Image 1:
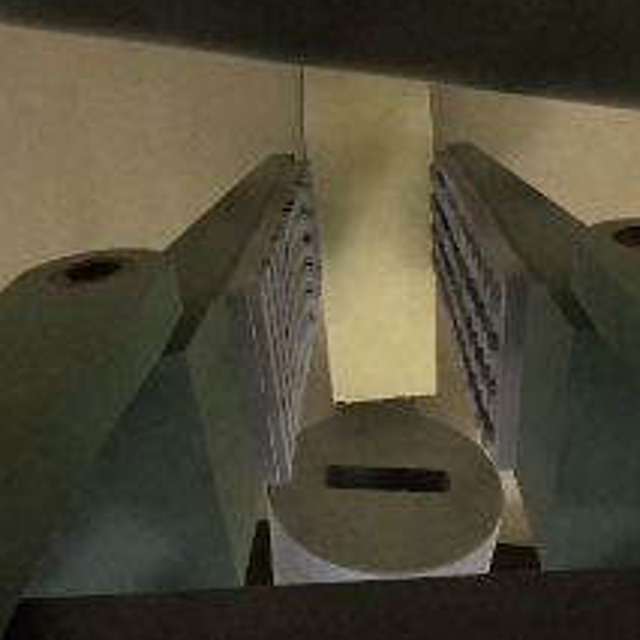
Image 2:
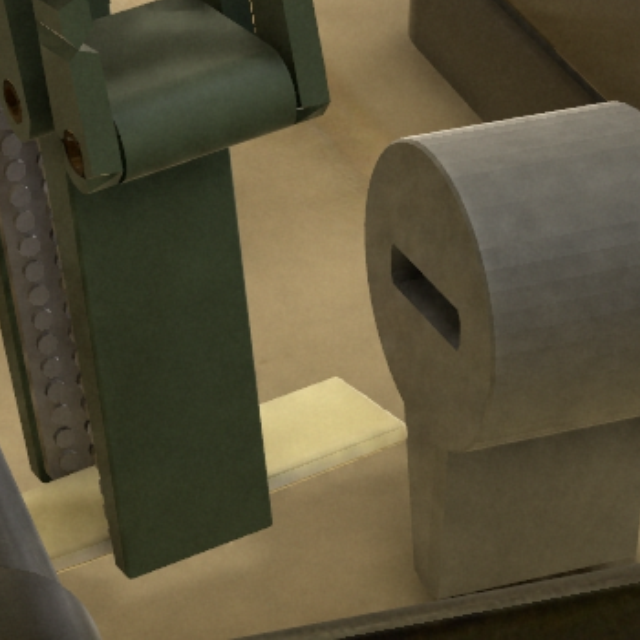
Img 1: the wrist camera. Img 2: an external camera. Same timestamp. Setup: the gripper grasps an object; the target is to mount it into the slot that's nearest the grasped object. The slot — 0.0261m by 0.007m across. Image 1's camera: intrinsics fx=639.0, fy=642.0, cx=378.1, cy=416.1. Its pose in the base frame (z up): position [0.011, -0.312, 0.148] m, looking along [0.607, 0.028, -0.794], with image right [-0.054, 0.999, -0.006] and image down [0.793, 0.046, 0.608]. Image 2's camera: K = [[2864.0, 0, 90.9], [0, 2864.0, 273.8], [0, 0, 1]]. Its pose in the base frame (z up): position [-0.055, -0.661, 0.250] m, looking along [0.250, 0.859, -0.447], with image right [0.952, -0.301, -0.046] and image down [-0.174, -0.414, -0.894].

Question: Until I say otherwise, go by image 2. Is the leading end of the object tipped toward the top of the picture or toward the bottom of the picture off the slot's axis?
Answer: Up
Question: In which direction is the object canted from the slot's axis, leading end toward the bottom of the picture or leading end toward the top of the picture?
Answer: Up
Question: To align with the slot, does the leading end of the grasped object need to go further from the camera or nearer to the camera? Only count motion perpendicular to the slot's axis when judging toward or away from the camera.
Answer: Nearer
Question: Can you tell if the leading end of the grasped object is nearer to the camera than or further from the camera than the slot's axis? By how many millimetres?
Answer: Further, 7.8 mm
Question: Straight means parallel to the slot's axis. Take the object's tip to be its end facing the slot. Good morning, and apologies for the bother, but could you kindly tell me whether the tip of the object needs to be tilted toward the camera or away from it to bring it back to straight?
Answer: Toward
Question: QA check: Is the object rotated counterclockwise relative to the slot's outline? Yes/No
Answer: Yes
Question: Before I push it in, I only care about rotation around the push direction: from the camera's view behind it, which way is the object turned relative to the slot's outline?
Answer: Counterclockwise
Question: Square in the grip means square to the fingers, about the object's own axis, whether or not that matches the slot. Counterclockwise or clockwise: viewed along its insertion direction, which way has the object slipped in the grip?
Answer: It has slipped counterclockwise in the grip.
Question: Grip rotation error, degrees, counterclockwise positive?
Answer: +5°
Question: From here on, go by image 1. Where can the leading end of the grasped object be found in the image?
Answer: [384, 396]
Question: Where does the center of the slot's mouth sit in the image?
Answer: [386, 478]
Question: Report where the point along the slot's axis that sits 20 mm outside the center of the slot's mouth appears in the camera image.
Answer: [393, 399]
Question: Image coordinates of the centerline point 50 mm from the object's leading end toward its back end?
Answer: [369, 151]
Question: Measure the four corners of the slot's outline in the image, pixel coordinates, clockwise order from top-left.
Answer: [324, 464], [448, 470], [451, 493], [321, 487]
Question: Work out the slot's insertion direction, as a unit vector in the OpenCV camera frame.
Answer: [-0.05, 0.79, 0.61]
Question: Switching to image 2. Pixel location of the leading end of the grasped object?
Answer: [374, 406]
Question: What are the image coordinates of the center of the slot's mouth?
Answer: [424, 296]
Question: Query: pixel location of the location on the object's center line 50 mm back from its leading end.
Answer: [78, 517]
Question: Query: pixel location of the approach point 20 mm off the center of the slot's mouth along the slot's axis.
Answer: [300, 319]
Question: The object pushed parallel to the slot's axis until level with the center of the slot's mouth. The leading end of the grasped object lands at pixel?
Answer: [426, 396]
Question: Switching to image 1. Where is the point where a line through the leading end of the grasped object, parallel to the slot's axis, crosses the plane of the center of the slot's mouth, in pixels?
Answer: [382, 427]
